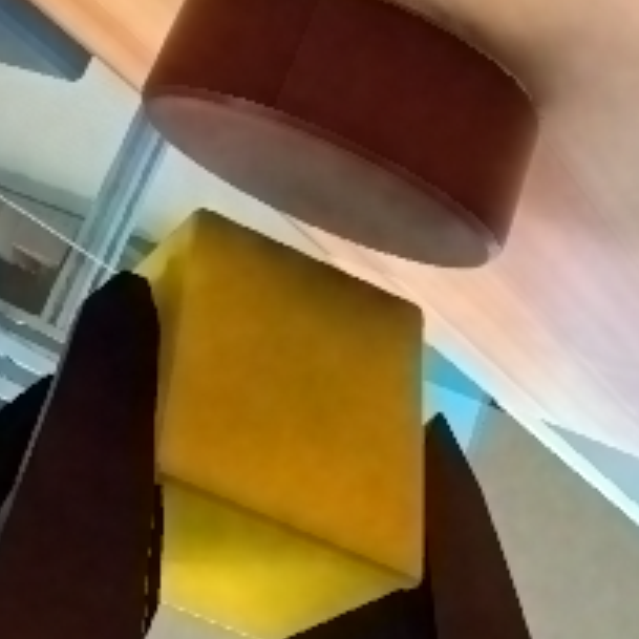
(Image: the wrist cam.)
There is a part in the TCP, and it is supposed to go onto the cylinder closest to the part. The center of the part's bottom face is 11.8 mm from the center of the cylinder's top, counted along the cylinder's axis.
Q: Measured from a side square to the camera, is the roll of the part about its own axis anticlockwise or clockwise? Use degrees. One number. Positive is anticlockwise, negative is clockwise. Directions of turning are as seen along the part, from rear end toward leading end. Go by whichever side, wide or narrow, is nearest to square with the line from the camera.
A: -26

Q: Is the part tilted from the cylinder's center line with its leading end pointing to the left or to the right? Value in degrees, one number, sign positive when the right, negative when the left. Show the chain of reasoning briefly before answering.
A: Leading end at [252, 304]
20 mm back along its center line: [231, 476]
If it were straight, that would be at [184, 475]
The difference has a component of 43.2 px to the right
At about 9.46 px/mm, that's 43.2 / 9.46 = 4.6 mm
Its rear end leans asin(4.6 / 20) = 13° that way, so its leading end points to the left
Answer: -13

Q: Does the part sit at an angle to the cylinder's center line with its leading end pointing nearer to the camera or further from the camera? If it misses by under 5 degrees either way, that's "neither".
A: further

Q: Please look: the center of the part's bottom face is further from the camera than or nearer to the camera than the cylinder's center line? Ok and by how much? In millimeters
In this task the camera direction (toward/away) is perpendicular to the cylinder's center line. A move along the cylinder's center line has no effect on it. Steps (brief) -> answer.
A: Leading end at [252, 304], cylinder at [307, 187]
Gap along the axis ≈ 11.8 mm
Pushed straight on, it lands at [289, 212]
Its miss has a component of 30.5 px further from the camera
Scale that way ≈ 1.8 px/mm
Offset = 30.5 / 1.8 = 16.9 mm
Answer: 16.9 mm further
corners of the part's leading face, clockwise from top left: [92, 304], [199, 199], [429, 305], [297, 393]
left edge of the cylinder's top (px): [136, 109]
